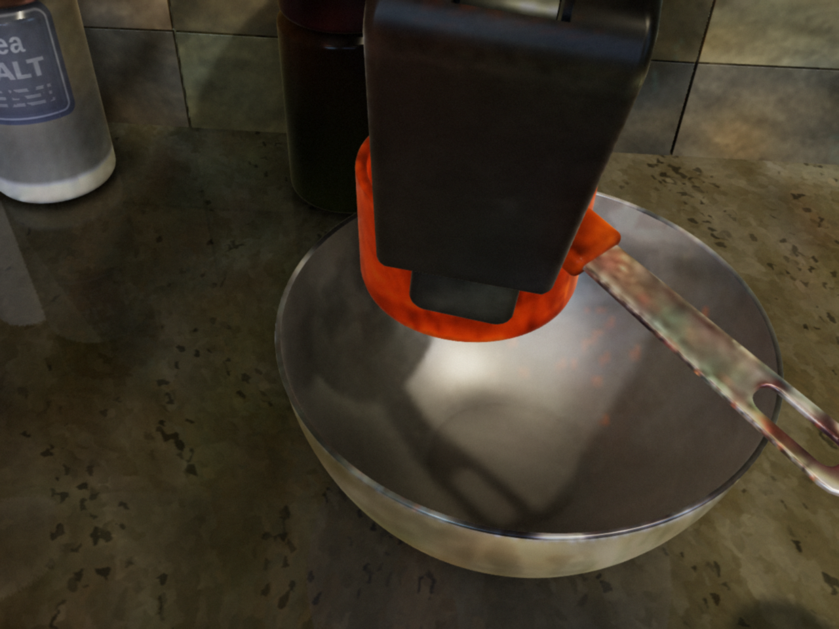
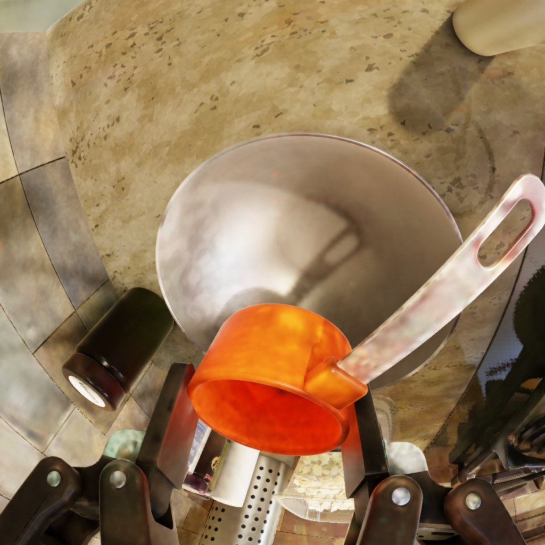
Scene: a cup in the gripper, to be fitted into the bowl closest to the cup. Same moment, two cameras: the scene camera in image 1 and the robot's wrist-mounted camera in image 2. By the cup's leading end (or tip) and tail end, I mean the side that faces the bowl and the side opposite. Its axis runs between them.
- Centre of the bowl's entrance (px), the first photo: (526, 319)
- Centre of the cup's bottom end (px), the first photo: (467, 274)
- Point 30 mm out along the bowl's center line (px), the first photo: (541, 222)
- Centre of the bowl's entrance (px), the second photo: (301, 308)
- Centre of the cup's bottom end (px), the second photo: (285, 351)
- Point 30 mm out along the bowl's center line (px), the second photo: (285, 373)
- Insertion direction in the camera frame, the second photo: [0.23, -0.53, 0.81]
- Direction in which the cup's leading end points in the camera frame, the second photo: [0.24, -0.54, 0.80]
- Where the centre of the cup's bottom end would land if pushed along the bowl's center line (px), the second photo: (289, 336)
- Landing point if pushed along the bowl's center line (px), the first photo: (465, 300)
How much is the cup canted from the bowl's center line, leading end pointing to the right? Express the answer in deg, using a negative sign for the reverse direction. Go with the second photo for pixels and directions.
0
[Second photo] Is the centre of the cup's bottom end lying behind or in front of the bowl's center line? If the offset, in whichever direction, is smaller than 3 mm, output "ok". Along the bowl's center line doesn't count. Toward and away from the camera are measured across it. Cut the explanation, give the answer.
Behind
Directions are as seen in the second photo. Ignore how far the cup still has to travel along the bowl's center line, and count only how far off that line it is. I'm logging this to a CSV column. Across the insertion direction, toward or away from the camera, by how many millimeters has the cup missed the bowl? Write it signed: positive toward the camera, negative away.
-15.9
